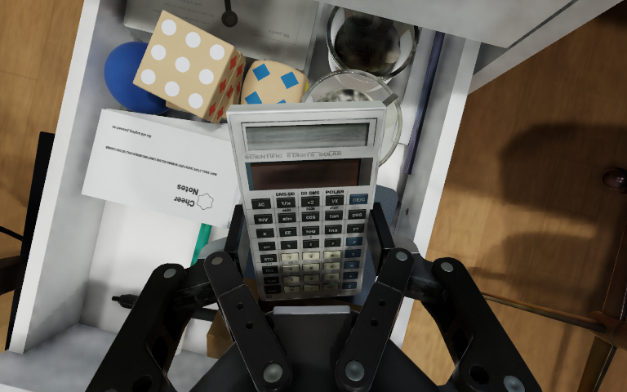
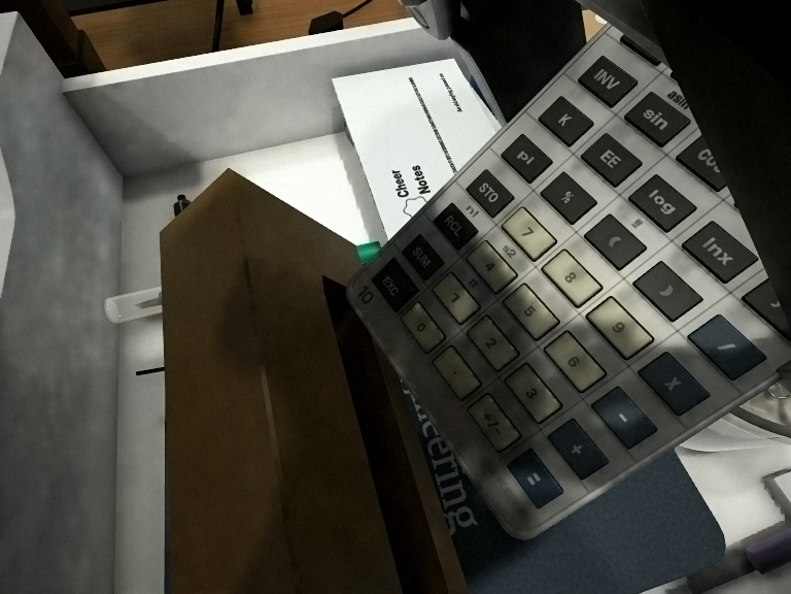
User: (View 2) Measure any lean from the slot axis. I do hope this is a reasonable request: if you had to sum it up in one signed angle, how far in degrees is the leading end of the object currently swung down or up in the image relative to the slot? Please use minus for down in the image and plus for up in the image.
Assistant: -11°
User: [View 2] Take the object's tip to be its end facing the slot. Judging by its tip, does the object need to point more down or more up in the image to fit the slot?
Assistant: up
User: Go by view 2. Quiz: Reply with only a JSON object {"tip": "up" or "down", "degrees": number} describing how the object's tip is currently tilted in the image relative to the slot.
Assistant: {"tip": "down", "degrees": 11}
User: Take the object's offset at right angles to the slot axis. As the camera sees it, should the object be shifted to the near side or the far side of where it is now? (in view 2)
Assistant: the near side
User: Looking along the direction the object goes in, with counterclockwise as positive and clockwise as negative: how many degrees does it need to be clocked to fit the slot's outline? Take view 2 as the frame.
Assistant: -12°
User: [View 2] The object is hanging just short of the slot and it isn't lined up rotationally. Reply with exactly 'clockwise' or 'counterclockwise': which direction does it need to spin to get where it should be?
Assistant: clockwise
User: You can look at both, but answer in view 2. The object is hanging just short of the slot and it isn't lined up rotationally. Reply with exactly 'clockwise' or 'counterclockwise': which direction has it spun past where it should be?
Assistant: counterclockwise
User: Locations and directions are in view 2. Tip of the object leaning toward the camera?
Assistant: Yes
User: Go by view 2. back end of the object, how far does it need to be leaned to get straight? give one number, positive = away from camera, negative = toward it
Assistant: -2°
